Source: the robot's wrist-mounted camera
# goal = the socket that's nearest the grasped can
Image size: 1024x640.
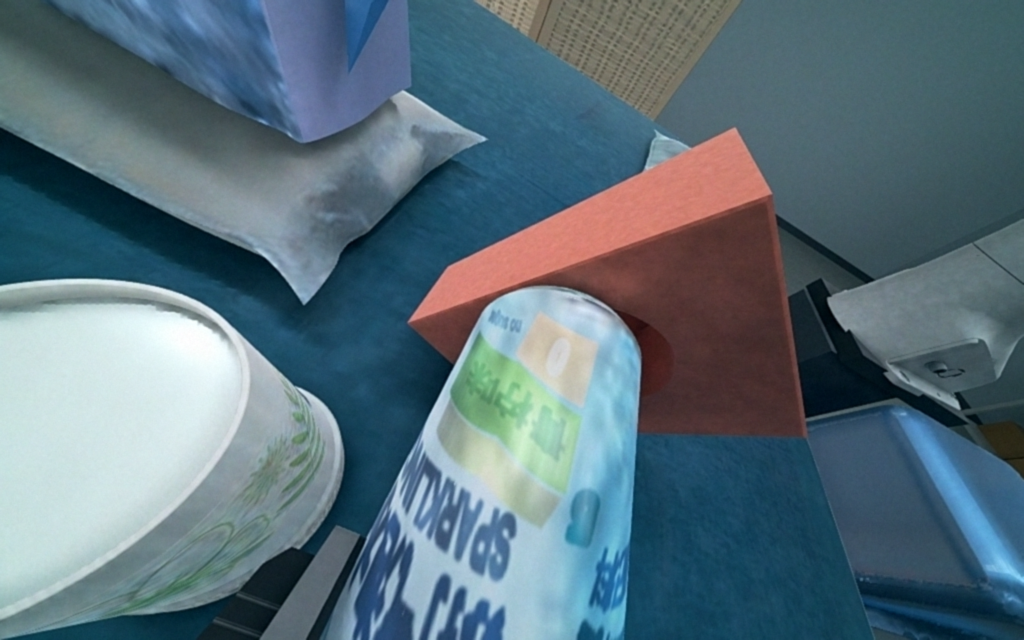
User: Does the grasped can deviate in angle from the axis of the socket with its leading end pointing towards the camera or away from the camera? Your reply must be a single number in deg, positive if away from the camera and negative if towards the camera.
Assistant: -2.4

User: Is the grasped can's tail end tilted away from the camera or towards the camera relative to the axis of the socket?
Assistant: Away

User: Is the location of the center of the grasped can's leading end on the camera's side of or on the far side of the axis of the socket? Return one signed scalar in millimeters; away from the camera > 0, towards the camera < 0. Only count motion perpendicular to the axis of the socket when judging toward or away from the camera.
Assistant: -12.3

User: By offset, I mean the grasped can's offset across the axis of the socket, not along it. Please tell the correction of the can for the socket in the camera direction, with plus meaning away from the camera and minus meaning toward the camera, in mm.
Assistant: +12.3 mm

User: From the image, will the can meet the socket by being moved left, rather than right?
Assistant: No

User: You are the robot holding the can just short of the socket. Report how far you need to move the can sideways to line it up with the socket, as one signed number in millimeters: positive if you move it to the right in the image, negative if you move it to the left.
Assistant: +12.4 mm

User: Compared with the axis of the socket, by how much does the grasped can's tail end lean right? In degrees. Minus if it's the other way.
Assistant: -0.7

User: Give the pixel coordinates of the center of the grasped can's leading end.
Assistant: (557, 335)

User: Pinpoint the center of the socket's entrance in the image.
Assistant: (588, 360)

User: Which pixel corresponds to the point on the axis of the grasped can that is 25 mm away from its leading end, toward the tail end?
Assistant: (539, 398)

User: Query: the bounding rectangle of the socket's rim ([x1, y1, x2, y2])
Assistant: [514, 304, 675, 401]

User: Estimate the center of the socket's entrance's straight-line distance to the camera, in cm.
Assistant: 11.7 cm

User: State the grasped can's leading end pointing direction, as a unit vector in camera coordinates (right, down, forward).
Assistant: [0.31, -0.74, 0.60]

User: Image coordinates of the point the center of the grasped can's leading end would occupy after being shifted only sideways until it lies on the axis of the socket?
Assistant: (587, 363)

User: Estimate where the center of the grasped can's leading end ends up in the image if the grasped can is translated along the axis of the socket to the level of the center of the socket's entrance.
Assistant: (558, 332)
